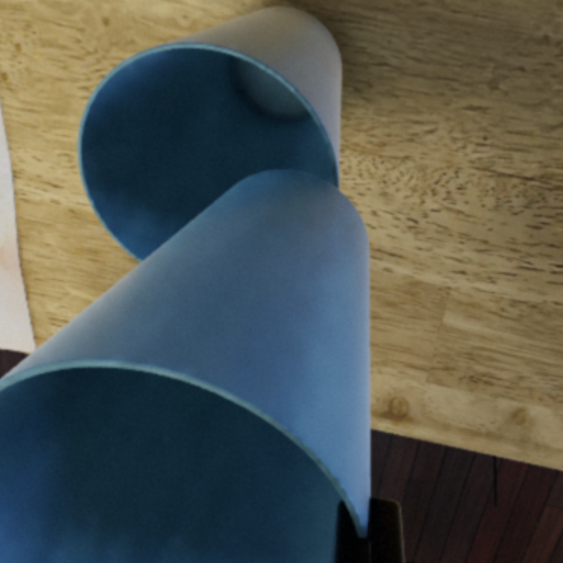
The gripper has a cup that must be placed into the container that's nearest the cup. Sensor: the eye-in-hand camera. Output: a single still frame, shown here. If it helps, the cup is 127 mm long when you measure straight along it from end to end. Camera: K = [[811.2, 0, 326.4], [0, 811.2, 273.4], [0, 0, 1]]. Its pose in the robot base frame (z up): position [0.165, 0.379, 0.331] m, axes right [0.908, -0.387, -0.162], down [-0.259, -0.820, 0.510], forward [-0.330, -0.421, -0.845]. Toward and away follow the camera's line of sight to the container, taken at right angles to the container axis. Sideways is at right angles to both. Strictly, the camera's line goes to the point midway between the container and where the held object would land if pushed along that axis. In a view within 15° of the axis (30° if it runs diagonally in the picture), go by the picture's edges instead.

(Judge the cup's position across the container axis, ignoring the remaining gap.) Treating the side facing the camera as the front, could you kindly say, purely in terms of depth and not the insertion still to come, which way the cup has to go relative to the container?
Toward the front
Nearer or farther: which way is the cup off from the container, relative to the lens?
Farther
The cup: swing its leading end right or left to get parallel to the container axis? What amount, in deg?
1 degree left
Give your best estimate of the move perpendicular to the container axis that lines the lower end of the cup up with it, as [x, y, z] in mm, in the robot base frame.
[-18.3, 29.5, 0.0]
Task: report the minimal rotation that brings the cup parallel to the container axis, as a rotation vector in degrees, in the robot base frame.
[1, 1, 0]
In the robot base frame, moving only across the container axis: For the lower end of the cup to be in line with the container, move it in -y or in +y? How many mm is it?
29 mm +y
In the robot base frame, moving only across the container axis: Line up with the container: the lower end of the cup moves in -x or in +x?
-x
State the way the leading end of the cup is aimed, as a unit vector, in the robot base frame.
[0.02, -0.01, -1.00]
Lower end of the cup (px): (291, 240)
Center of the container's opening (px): (205, 178)
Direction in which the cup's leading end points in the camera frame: [0.18, -0.50, 0.84]
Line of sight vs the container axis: 30 degrees
